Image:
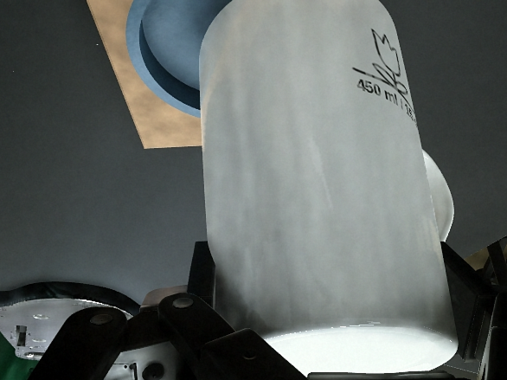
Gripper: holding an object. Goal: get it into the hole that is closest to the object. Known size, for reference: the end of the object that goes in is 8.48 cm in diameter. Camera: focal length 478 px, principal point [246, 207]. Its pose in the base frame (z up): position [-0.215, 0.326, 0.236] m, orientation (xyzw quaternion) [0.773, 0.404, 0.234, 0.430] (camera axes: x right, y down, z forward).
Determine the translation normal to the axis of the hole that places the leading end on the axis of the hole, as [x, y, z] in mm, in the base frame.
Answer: [-11.3, -24.7, 0.0]

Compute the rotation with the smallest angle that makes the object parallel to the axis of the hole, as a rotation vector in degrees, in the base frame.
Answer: [2, 0, 0]

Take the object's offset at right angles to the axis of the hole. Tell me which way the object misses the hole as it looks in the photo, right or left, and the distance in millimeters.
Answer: Right, 27.0 millimeters

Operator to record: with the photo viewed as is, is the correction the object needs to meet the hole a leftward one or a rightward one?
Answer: Leftward

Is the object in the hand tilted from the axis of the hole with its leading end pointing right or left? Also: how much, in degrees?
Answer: Left, 1.2°

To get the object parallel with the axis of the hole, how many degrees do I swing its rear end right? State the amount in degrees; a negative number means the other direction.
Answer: -1.2

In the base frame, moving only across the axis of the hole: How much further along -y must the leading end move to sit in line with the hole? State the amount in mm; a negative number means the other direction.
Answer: 24.7

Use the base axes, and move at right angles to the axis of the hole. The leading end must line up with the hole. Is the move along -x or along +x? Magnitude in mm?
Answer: -x, 11.3 mm

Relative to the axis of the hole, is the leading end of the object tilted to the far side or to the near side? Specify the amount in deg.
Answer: Far side, 1.2°

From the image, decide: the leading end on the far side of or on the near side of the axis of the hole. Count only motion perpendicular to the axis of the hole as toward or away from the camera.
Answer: Near side

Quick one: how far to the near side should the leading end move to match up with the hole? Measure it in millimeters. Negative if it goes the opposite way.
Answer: -2.6
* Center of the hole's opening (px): [235, 51]
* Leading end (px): [296, 64]
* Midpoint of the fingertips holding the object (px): [313, 258]
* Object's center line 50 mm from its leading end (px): [308, 154]
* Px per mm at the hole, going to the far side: 1.8
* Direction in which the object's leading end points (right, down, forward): [-0.03, -0.84, 0.54]
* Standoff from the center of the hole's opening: 14.5 mm
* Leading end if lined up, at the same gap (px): [235, 73]
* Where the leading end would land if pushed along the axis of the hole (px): [294, 42]
